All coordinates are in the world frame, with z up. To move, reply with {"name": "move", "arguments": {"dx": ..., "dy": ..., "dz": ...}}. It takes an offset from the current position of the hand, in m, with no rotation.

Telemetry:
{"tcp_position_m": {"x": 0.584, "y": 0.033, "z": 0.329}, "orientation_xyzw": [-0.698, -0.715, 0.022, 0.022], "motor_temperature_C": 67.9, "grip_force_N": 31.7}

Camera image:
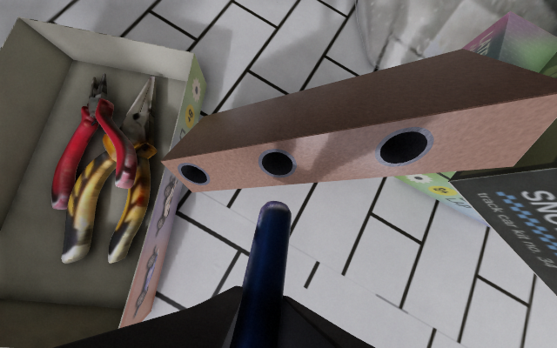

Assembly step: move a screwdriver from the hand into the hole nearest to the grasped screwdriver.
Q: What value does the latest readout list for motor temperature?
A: 67.9 C
